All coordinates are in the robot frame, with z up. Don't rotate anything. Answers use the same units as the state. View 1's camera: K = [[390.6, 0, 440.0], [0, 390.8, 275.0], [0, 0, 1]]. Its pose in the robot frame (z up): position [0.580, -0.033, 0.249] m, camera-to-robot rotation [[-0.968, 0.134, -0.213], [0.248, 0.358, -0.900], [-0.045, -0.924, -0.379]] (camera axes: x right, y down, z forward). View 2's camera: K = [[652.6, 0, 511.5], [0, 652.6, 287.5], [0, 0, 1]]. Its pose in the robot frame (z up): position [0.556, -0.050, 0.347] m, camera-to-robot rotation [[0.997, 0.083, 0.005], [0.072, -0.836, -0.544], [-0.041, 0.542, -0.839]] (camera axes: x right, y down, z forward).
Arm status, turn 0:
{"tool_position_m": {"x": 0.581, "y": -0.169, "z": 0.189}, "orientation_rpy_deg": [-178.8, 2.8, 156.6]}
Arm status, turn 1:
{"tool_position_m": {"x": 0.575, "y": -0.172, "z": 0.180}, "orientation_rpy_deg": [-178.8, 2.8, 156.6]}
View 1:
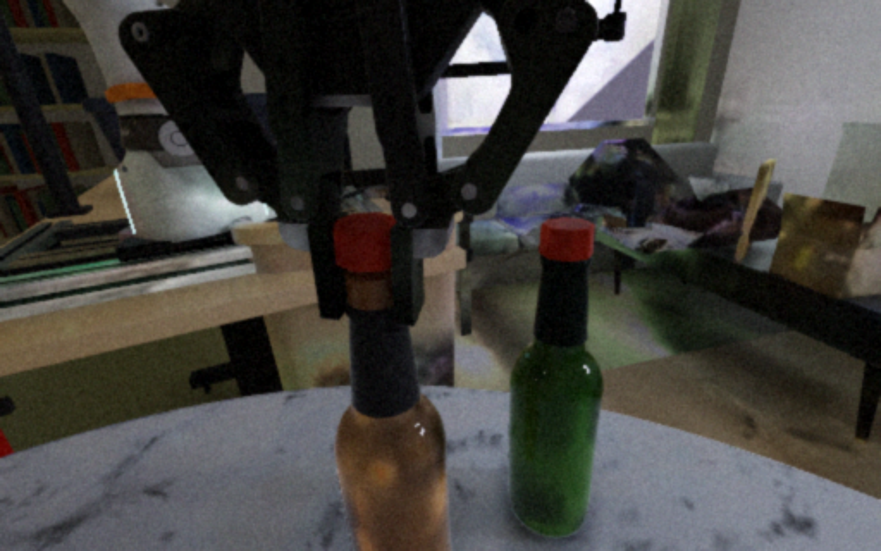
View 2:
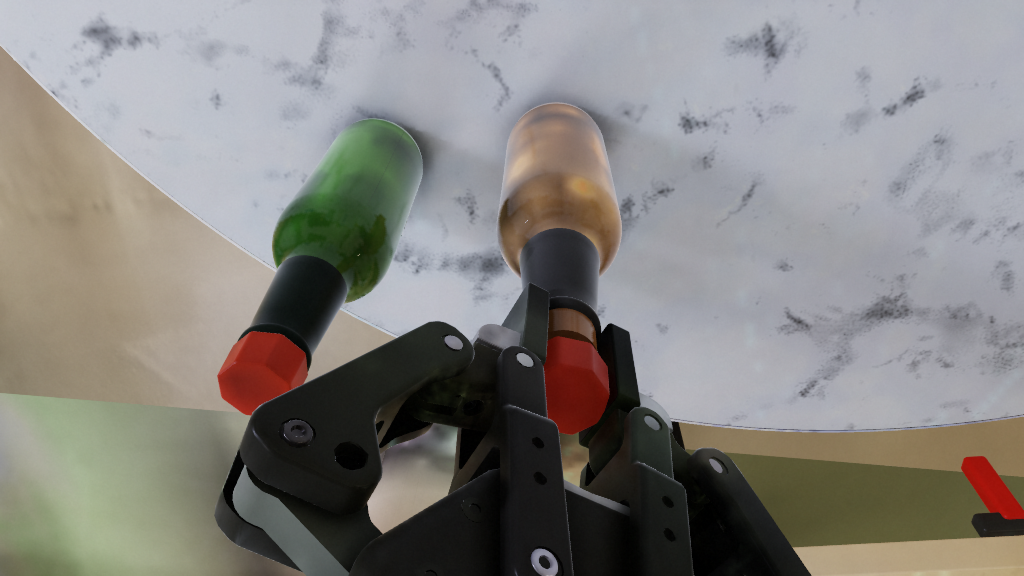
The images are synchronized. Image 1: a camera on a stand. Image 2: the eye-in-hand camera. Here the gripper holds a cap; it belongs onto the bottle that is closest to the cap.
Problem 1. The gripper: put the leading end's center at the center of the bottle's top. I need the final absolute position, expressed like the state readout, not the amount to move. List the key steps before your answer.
Now at {"x": 0.575, "y": -0.172, "z": 0.180}
Move by {"x": 0.000, "y": 0.002, "z": -0.004}
x: 0.575 + 0.000 = 0.575
y: -0.172 + 0.002 = -0.170
z: 0.180 - 0.004 = 0.176
Final answer: {"x": 0.575, "y": -0.170, "z": 0.176}
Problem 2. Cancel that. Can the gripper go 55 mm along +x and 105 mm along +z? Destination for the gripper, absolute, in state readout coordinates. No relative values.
{"x": 0.630, "y": -0.172, "z": 0.285}
